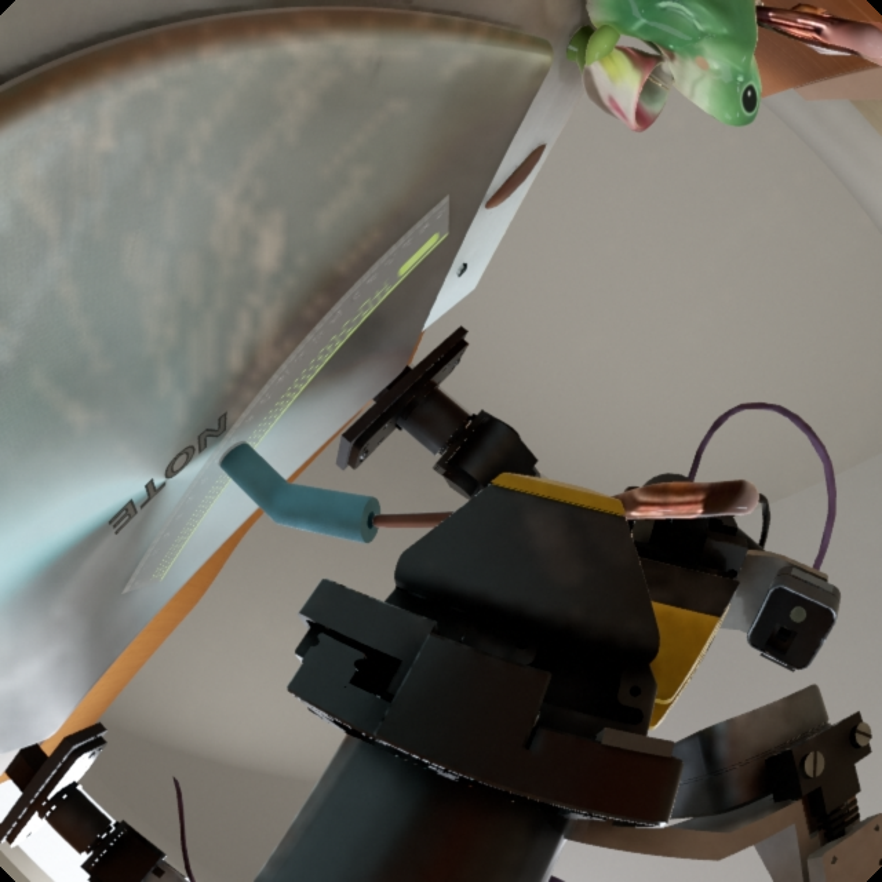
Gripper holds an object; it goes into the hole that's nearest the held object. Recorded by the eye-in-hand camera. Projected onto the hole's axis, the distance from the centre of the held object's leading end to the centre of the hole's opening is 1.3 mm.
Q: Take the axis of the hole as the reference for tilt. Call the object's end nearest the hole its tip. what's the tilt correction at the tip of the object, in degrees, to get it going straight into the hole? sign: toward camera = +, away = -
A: -11°
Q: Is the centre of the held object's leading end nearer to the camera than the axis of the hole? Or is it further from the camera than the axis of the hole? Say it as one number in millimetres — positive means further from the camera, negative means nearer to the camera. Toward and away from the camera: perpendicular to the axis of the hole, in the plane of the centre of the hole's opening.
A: -2
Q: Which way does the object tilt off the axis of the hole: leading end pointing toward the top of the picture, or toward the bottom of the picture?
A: down
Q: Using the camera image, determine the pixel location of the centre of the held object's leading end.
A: [372, 520]
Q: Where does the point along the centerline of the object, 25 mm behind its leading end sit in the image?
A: [445, 520]
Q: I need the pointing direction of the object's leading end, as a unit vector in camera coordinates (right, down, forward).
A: [-1.00, 0.02, 0.05]
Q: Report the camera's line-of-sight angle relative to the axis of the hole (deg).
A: 66
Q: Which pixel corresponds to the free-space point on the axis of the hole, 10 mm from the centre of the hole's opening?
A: [397, 524]
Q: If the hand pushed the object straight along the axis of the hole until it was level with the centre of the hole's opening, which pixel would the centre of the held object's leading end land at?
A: [368, 520]
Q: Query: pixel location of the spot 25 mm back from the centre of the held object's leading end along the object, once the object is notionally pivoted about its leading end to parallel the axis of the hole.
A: [442, 532]
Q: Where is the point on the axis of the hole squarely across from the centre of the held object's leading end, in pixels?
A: [374, 520]
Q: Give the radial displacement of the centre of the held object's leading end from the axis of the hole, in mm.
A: 2
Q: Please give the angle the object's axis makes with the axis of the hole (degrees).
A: 14
